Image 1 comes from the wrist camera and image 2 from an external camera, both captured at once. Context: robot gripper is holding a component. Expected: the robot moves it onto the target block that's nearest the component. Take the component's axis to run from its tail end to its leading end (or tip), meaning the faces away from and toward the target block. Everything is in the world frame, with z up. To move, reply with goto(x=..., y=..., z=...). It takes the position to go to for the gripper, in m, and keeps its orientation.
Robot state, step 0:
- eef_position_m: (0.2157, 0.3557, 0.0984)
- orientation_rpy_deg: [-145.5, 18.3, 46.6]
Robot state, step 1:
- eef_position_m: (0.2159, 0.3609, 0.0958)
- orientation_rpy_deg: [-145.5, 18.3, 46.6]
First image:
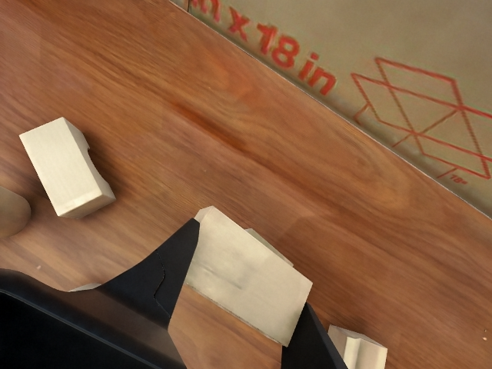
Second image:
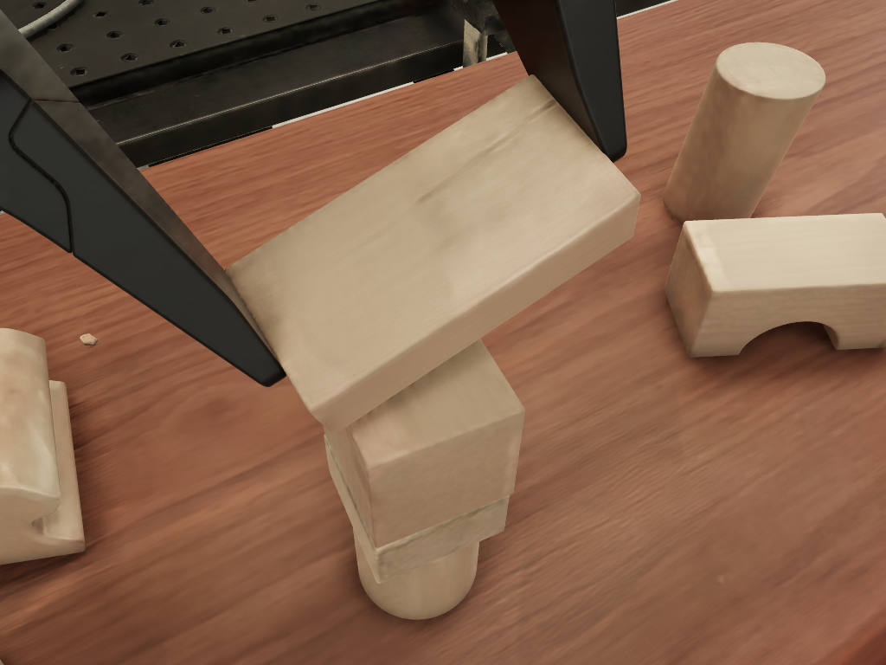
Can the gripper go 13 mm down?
goto(x=0.2159, y=0.3609, z=0.0828)
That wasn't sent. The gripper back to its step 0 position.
goto(x=0.2157, y=0.3557, z=0.0984)
